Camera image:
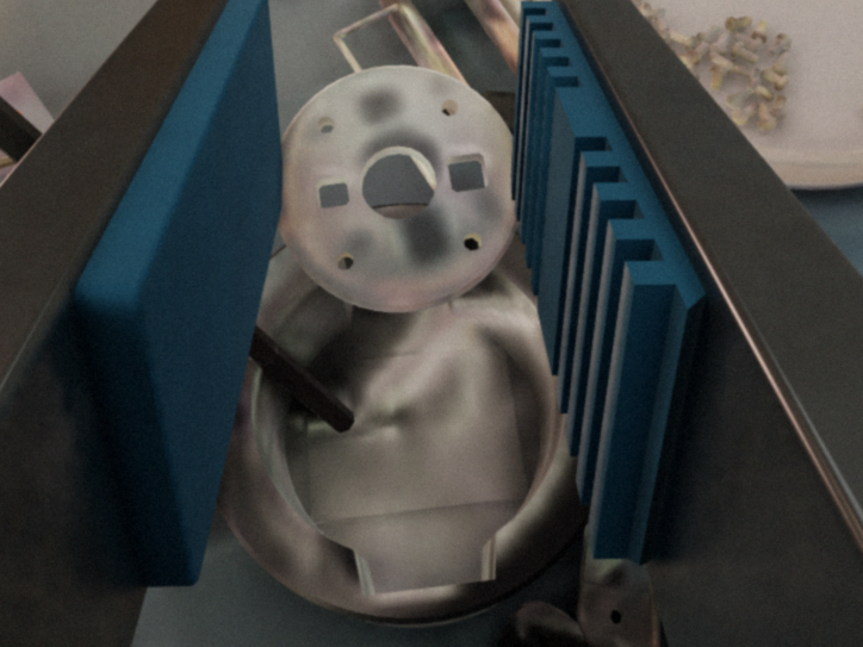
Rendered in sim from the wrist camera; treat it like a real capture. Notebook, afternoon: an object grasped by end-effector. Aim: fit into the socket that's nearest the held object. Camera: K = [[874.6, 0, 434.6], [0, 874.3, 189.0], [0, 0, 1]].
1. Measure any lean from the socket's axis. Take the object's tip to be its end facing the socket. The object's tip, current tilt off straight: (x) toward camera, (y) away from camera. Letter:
y
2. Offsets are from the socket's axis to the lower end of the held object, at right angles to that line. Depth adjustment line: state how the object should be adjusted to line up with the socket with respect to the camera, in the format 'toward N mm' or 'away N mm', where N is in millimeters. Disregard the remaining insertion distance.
toward 14.9 mm
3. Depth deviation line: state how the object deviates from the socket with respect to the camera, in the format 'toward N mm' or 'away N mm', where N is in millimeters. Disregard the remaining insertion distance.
away 14.9 mm
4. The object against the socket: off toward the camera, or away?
away
